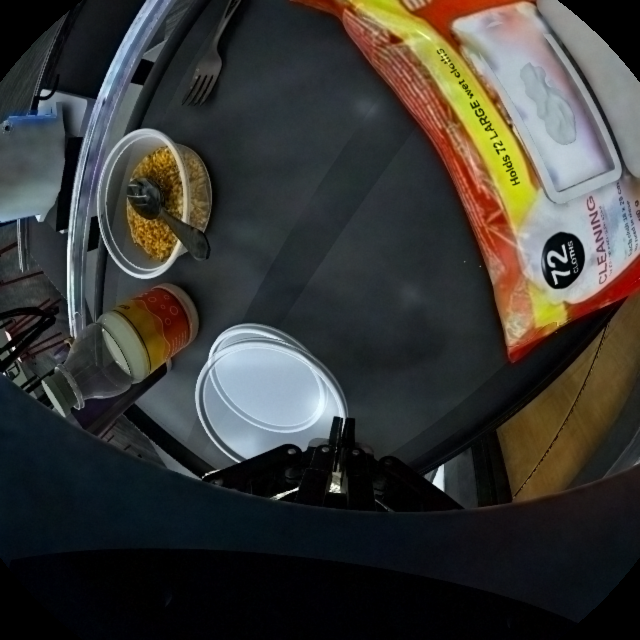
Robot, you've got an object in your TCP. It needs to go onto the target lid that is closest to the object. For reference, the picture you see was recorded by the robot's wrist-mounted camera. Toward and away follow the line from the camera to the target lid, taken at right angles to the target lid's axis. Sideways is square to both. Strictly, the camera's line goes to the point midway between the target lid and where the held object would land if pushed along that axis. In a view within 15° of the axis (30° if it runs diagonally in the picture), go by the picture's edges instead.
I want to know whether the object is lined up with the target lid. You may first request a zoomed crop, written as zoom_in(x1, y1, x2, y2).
zoom_in(200, 230, 470, 500)
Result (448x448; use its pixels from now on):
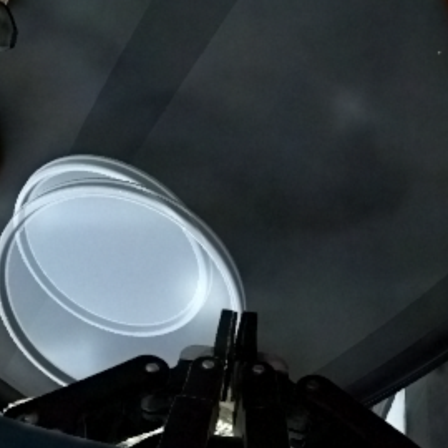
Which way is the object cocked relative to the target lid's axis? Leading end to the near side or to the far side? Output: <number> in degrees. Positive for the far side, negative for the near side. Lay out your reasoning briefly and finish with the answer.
If it were straight, the object would be seen about 51° from end-on
It's seen about 37° from end-on
Its rear end leans 51 - 37 = 14° to the near side, so its leading end points to the far side
Answer: 14
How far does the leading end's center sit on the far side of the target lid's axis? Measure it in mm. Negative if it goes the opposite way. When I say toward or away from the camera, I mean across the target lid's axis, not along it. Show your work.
Leading end at (113, 303), target lid at (102, 261)
Gap along the axis ≈ 37.4 mm
Pushed straight on, it lands at (142, 256)
Its miss has a component of 26.3 px to the near side
Scale that way ≈ 1.3 px/mm
Offset = 26.3 / 1.3 = 20.2 mm
Answer: -20.2
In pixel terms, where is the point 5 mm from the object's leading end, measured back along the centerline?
(109, 309)
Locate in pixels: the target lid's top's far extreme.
(70, 313)
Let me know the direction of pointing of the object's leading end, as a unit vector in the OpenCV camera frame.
[0.13, -0.22, 0.97]
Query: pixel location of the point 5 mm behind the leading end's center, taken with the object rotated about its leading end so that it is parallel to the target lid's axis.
(108, 311)
